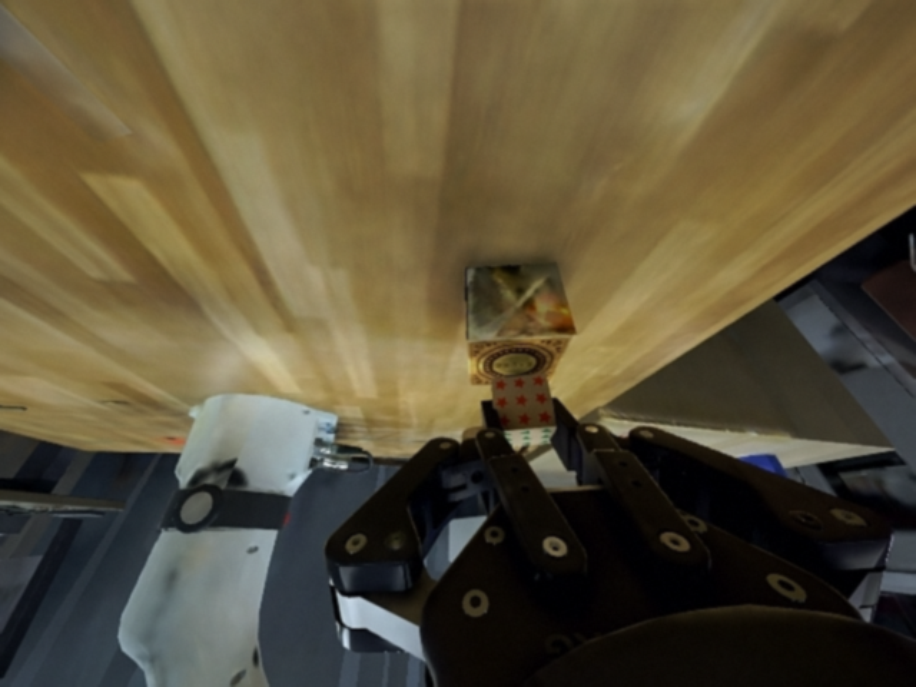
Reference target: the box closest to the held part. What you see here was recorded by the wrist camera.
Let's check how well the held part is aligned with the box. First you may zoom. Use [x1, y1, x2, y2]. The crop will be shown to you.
[420, 270, 640, 490]
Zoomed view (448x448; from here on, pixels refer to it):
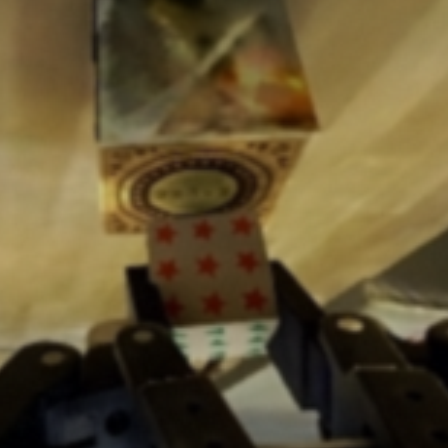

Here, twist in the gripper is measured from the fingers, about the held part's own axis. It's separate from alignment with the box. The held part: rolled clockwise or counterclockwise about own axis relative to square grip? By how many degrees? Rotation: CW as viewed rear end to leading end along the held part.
7.7° counterclockwise

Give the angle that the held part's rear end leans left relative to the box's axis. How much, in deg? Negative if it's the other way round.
-0.8

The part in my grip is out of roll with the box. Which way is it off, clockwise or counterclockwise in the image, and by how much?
Counterclockwise, by 7.4°.

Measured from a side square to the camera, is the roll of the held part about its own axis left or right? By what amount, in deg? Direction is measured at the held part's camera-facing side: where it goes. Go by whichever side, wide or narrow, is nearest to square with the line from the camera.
2.5° right
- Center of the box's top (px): [192, 192]
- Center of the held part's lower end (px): [201, 237]
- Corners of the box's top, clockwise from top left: [94, 141], [315, 131], [267, 230], [101, 237]
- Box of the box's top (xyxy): [94, 131, 315, 237]
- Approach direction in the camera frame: [-0.01, -0.84, 0.55]
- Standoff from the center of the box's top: 15.2 mm
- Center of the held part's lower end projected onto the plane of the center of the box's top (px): [195, 191]
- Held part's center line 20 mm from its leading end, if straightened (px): [211, 306]
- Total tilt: 1.9°
